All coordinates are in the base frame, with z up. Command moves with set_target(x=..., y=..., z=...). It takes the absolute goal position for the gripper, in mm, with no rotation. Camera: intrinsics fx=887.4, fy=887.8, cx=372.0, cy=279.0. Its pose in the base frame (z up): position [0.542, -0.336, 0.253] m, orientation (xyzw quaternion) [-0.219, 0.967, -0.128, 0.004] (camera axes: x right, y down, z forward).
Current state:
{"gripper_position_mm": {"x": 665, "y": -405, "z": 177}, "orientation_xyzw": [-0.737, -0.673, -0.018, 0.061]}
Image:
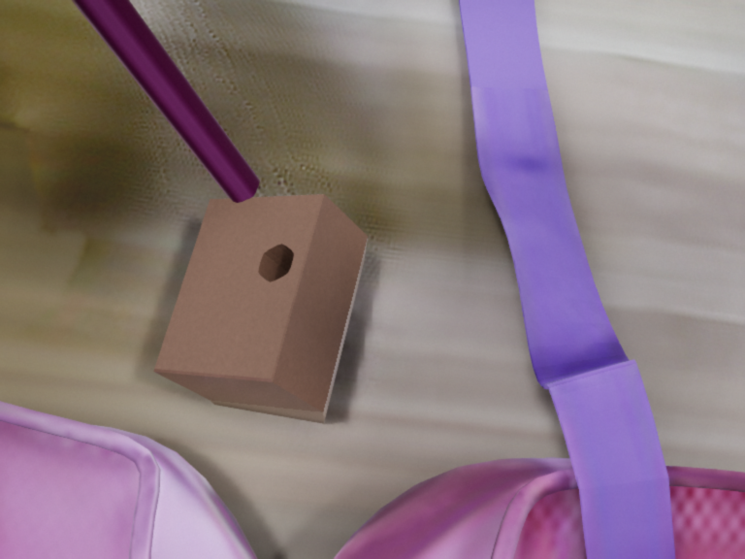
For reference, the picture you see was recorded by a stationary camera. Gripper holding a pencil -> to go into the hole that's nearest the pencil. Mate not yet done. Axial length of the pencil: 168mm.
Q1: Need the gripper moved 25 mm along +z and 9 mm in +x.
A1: set_target(x=674, y=-405, z=202)
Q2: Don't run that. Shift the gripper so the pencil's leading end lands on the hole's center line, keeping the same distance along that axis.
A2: set_target(x=669, y=-397, z=174)
